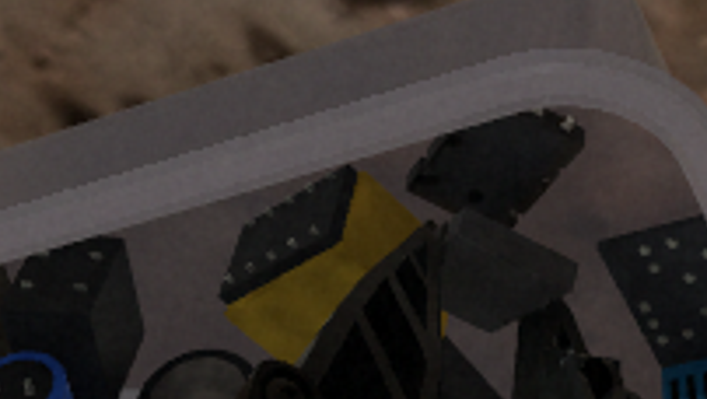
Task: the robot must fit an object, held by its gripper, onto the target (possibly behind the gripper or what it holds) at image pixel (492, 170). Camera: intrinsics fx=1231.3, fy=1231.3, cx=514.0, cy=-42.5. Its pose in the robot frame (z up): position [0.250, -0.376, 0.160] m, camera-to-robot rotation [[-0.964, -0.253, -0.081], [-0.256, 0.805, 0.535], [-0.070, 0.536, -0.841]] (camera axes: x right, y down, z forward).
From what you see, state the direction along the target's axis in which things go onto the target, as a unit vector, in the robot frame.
[0.00, 0.00, -1.00]
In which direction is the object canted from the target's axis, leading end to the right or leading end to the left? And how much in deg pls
9 degrees right
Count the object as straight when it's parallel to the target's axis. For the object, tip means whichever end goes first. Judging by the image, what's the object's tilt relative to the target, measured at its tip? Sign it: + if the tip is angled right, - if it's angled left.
9°
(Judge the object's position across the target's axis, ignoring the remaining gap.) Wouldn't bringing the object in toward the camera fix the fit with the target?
Yes
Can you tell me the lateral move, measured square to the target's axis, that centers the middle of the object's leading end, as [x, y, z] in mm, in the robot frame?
[0.6, -1.6, 0.0]
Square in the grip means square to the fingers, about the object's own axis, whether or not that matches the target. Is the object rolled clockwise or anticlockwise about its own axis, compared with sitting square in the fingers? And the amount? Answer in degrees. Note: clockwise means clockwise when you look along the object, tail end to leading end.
0 degrees
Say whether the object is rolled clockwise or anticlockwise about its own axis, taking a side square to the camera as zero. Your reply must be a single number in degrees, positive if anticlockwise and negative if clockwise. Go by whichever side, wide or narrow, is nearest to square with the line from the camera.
-21
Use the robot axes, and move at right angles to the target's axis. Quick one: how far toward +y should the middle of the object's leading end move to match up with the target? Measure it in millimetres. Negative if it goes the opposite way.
-2
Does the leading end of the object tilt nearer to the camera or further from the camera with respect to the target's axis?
Nearer
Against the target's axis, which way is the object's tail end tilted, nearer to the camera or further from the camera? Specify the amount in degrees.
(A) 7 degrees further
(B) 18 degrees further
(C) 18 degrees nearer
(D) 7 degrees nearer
B
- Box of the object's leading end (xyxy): [395, 205, 579, 306]
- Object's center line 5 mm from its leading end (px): (475, 288)
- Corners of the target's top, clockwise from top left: (481, 92), (586, 147), (503, 241), (403, 191)
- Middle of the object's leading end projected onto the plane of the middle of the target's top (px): (494, 177)
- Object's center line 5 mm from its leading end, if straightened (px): (481, 283)
